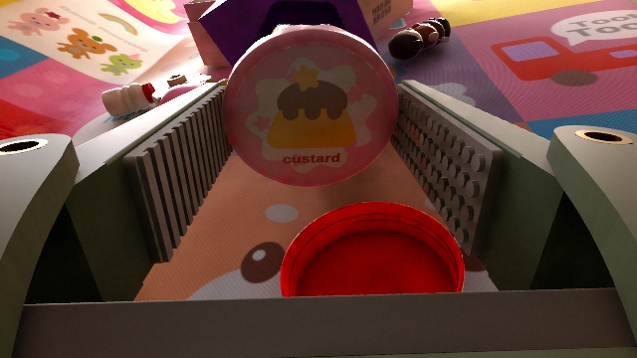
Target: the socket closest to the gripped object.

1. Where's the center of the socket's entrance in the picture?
[303, 54]
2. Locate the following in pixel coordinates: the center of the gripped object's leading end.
[304, 70]
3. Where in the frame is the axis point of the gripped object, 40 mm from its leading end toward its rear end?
[311, 118]
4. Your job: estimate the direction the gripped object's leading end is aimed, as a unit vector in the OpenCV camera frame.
[-0.09, -0.65, 0.76]
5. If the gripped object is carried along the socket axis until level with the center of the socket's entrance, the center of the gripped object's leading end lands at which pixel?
[303, 53]
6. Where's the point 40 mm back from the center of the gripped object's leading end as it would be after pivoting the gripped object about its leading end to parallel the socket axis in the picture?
[308, 112]
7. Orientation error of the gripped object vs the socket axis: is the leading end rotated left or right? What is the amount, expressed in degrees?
left, 1°
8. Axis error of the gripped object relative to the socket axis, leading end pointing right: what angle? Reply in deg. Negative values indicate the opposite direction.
-1
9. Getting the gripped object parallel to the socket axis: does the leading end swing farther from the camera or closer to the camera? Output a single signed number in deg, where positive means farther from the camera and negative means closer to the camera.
+3
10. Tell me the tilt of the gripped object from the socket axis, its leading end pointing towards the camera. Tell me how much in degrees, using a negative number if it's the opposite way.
+3
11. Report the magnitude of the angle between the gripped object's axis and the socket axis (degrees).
4°
